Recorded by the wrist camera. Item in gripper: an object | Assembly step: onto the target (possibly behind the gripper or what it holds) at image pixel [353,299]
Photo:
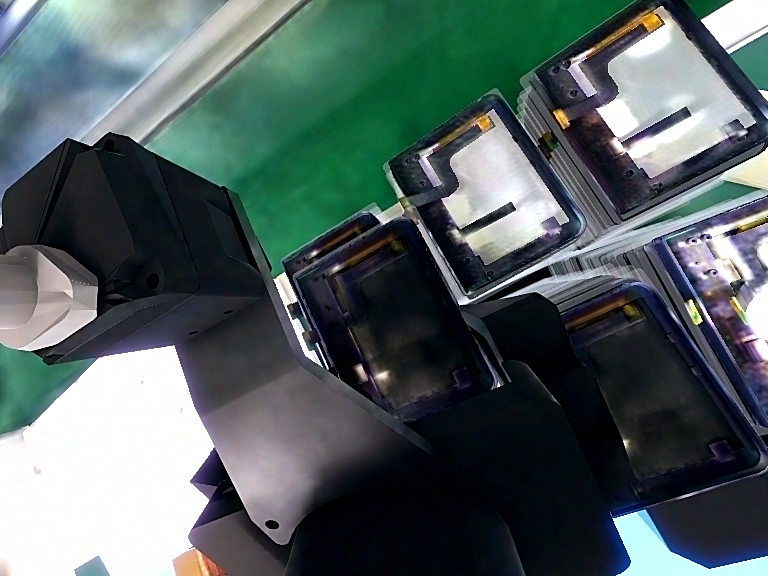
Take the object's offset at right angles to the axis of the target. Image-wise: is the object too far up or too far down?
Too far down
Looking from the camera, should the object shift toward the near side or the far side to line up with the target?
Far side
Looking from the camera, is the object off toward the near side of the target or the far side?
Near side
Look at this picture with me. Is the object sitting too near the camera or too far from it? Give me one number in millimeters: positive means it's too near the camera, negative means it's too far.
+32.1 mm
